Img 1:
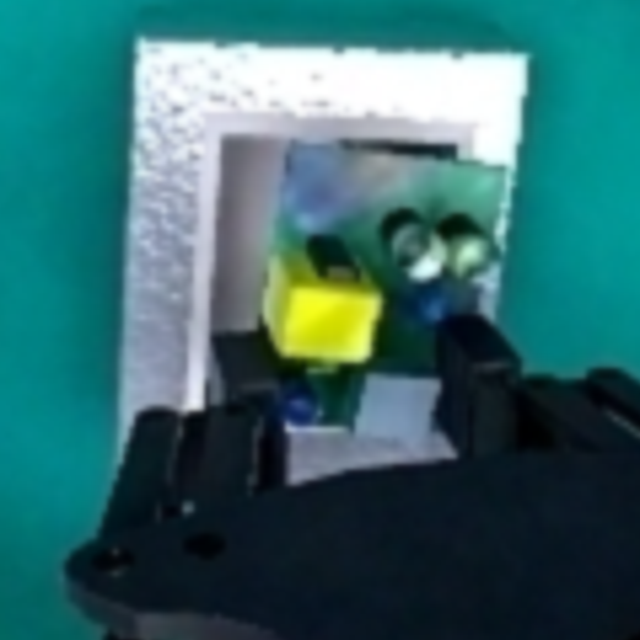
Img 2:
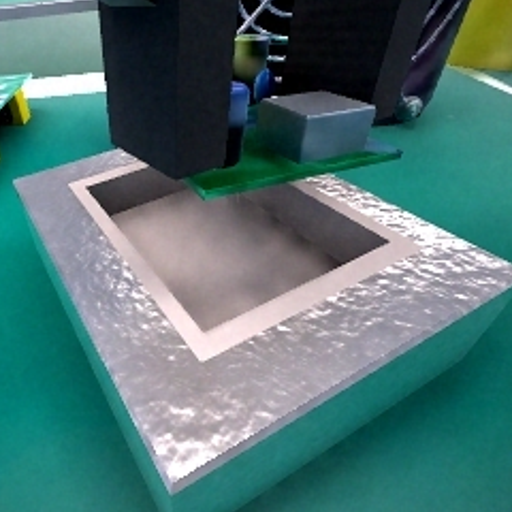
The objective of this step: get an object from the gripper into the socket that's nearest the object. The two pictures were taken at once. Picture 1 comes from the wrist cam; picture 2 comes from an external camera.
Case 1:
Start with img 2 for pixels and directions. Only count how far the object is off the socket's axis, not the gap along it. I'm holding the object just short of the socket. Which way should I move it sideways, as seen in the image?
Left.
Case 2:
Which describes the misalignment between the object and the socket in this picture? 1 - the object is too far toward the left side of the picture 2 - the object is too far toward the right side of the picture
2
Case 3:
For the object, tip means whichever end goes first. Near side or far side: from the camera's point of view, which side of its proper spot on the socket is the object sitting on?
Far side
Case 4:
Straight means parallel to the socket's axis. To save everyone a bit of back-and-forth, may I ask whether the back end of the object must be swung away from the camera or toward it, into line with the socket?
Toward
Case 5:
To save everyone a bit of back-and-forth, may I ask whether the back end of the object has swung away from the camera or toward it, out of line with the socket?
Away
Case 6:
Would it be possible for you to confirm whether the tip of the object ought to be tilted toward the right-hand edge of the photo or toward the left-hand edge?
It ought to be tilted toward the right-hand edge.
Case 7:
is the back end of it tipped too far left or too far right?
right
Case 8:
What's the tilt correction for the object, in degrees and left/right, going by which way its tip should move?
3° right
